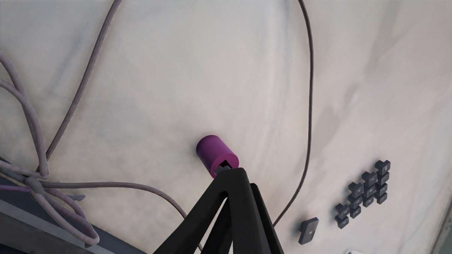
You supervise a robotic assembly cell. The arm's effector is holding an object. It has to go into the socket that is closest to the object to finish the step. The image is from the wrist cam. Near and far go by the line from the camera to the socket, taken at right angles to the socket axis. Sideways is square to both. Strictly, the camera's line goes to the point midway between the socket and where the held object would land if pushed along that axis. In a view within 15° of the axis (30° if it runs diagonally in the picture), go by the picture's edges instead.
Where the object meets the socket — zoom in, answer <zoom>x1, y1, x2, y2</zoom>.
<zoom>170, 130, 270, 230</zoom>
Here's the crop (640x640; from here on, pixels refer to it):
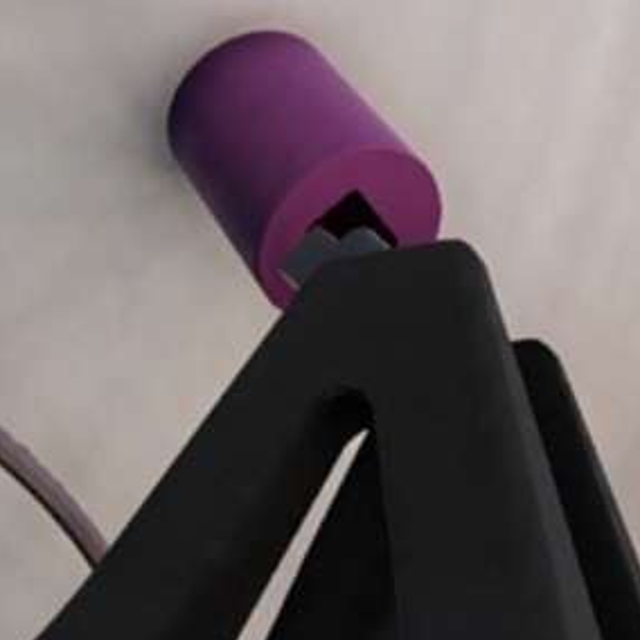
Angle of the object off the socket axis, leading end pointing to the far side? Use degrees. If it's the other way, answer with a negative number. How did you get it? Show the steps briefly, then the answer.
If it were straight, the object would be seen about 44° from end-on
It's seen about 44° from end-on
Its rear end leans 44 - 44 = 0°
=> 0
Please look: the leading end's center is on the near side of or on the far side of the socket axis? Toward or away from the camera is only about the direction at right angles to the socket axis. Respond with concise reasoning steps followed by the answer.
Leading end at (319, 270), socket at (353, 238)
Gap along the axis ≈ 4.9 mm
Pushed straight in, it lands at (298, 241)
Its miss has a component of 31.3 px to the near side
Scale that way ≈ 7.62 px/mm
Offset = 31.3 / 7.62 = 4.1 mm
=> Near side
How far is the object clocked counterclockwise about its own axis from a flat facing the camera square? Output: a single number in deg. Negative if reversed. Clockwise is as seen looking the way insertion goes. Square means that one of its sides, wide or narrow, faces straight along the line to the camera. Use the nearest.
-5
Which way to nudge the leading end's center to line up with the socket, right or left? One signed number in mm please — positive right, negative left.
4.3
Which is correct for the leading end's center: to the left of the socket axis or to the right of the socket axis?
Left
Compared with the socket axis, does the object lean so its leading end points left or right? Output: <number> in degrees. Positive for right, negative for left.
-9
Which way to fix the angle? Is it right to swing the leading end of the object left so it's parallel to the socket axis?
No
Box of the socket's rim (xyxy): [301, 186, 401, 288]
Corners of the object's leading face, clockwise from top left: (317, 222), (361, 273), (322, 316), (275, 267)
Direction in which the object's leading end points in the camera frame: [-0.55, -0.29, 0.78]
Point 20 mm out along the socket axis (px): (452, 363)
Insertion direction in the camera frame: [-0.44, -0.40, 0.81]
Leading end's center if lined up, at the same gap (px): (375, 266)
